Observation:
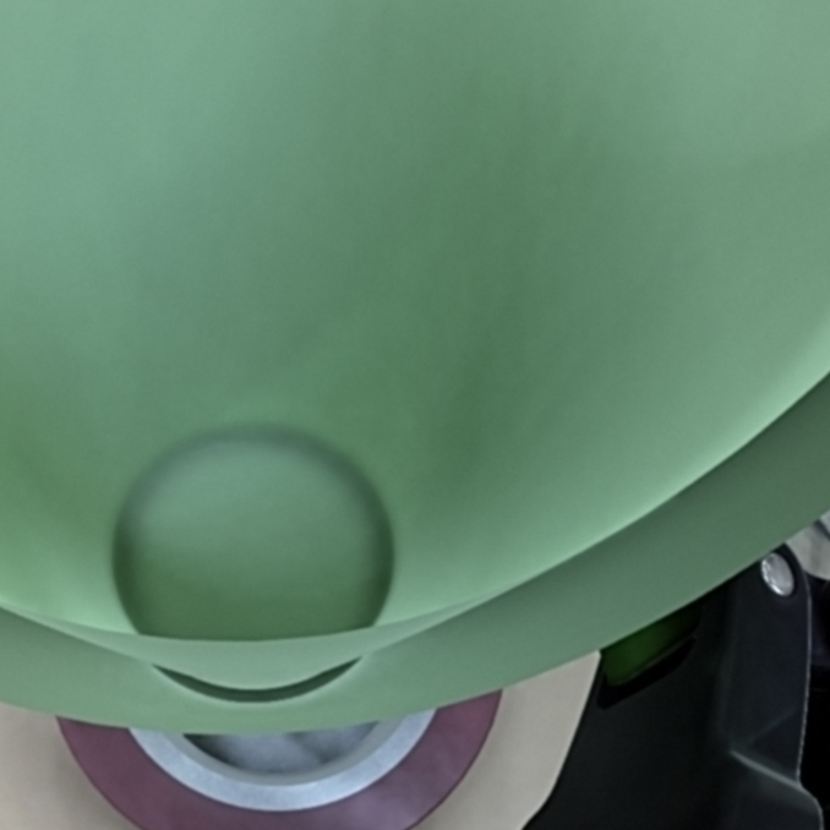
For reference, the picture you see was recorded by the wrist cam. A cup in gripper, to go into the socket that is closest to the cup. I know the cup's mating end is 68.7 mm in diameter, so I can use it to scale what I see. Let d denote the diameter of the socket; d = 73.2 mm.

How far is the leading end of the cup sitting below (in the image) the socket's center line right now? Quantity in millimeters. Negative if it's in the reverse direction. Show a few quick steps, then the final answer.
Lower end at (253, 556), socket at (279, 635)
Gap along the axis ≈ 11.5 mm
Pushed straight in, it lands at (253, 568)
Its miss has a component of 66.5 px up in the image
Scale that way ≈ 4.04 px/mm
Offset = 66.5 / 4.04 = 16.5 mm
So: -16.5
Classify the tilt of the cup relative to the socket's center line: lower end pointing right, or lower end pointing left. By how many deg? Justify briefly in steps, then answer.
Lower end at (253, 556)
50 mm back along its center line: (249, 442)
If it were straight, that would be at (252, 464)
The difference has a component of 3.2 px left
At about 7.11 px/mm, that's 3.2 / 7.11 = 0.5 mm
Its upper end leans asin(0.5 / 50) = 1° that way, so its lower end points right
So: 1 degree right
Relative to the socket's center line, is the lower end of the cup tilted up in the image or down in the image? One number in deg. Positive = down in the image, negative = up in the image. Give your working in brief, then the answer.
Lower end at (253, 556)
50 mm back along its center line: (249, 442)
If it were straight, that would be at (252, 464)
The difference has a component of 22.8 px up in the image
At about 6.41 px/mm, that's 22.8 / 6.41 = 3.6 mm
Its upper end leans asin(3.6 / 50) = 4° that way, so its lower end points down in the image
So: 4
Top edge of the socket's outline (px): (278, 492)
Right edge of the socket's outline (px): (427, 630)
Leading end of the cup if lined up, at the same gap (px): (281, 629)
